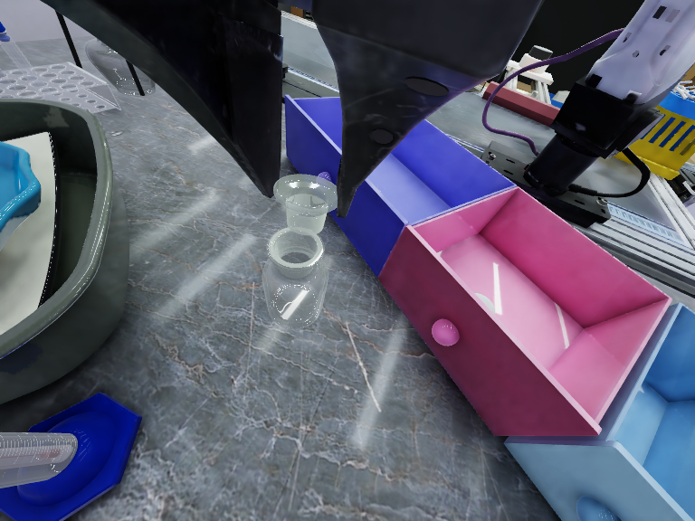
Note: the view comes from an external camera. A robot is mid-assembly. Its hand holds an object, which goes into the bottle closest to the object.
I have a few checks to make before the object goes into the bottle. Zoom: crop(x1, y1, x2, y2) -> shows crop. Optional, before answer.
crop(240, 160, 350, 270)
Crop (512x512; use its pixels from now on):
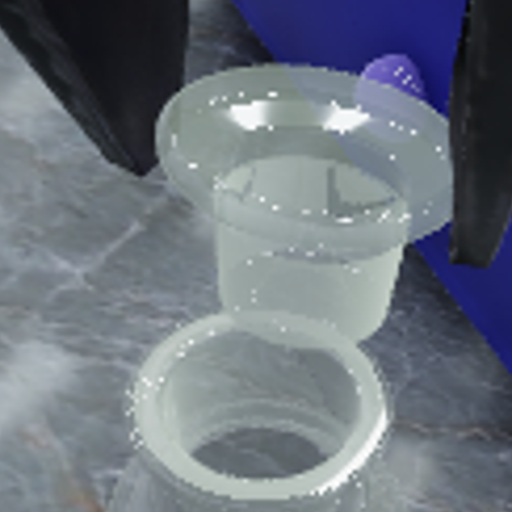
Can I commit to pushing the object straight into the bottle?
Not yet. Swing the object's rear end 2° left and 9° toward the camera, pivoting on its leading end. Shift the object 5.3 mm left and 14.5 mm toward the camera. Then guide it straight in.
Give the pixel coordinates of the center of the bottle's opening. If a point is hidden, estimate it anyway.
x=260, y=398
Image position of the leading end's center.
x=304, y=297
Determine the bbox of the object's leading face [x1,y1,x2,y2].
[218, 249, 387, 350]
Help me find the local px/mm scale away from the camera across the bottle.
6.0
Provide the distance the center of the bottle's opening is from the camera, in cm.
14.6 cm
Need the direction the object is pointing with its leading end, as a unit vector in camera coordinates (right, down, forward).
[-0.20, 0.71, 0.68]
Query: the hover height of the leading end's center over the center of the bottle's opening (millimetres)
4.2
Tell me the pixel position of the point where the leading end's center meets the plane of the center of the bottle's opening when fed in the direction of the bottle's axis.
x=303, y=318
